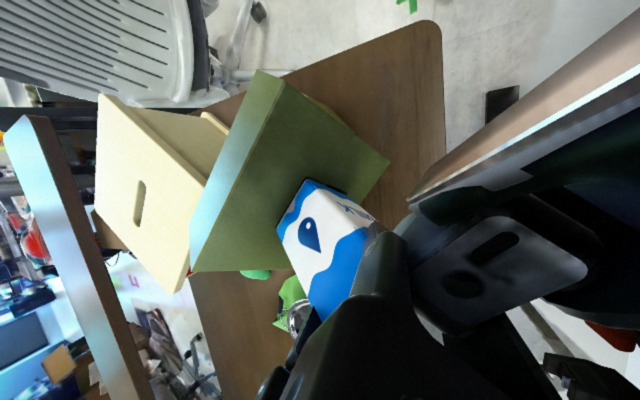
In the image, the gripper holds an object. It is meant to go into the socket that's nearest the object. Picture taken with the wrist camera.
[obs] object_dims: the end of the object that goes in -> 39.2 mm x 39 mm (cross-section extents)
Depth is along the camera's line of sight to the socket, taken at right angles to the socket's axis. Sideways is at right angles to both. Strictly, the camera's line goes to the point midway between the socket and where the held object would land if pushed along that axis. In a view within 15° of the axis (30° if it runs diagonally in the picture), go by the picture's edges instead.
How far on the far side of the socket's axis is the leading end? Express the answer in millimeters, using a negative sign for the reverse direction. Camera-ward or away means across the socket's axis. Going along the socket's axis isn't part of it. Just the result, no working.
-1.4

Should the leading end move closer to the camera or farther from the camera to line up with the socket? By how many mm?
1.4 mm farther

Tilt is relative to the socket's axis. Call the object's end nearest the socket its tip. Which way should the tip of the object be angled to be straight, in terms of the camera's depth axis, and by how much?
Toward the camera, 5°

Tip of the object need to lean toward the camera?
Yes

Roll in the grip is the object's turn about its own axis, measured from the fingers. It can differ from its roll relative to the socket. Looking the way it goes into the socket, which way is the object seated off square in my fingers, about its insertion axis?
Counterclockwise

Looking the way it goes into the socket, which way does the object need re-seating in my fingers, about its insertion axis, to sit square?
Clockwise

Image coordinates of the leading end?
[312, 212]

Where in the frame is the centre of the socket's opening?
[313, 210]

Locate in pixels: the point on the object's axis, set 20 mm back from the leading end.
[327, 230]

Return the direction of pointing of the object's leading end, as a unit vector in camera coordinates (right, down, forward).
[-0.46, -0.50, 0.73]

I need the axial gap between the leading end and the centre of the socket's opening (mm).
2.2

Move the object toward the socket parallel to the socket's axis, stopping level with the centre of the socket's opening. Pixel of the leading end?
[311, 210]

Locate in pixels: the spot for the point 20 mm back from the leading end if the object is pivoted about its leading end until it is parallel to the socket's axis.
[328, 232]
